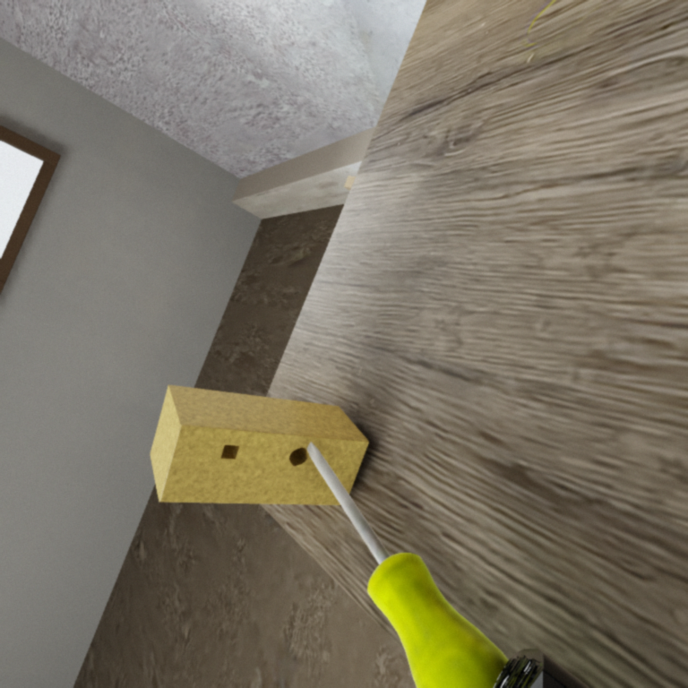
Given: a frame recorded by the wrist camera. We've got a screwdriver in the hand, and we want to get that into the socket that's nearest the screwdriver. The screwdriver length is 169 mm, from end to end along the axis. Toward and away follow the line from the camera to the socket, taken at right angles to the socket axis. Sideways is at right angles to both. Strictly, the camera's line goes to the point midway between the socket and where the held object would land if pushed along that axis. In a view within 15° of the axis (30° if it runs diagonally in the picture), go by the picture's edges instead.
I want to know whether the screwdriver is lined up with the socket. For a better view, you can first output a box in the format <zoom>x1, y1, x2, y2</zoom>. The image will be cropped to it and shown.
<zoom>250, 390, 350, 490</zoom>
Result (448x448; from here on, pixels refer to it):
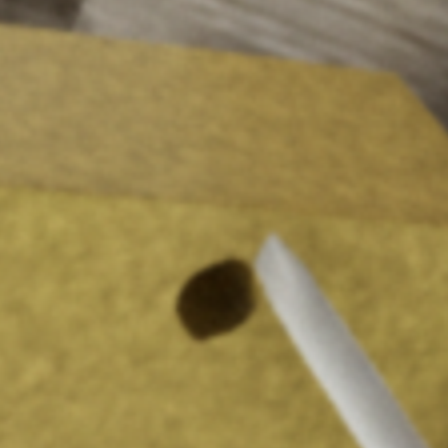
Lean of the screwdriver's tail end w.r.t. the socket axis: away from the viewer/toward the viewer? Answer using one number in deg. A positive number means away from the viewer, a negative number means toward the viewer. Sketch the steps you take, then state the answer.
If it were straight, the screwdriver would be seen about 39° from end-on
It's seen about 45° from end-on
Its tail end leans 45 - 39 = 6° away from the viewer, so its leading end points toward the viewer
=> 6
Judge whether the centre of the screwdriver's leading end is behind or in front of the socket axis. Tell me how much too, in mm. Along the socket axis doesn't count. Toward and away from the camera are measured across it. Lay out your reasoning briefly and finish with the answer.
Leading end at [264, 250], socket at [218, 299]
Gap along the axis ≈ 3.9 mm
Pushed straight in, it lands at [251, 230]
Its miss has a component of 38.3 px toward the viewer
Scale that way ≈ 7.36 px/mm
Offset = 38.3 / 7.36 = 5.2 mm
=> 5.2 mm in front
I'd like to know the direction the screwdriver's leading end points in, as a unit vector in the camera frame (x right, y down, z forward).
[-0.45, -0.45, 0.77]
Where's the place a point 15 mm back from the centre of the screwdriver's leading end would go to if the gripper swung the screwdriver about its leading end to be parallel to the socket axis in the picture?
[318, 329]
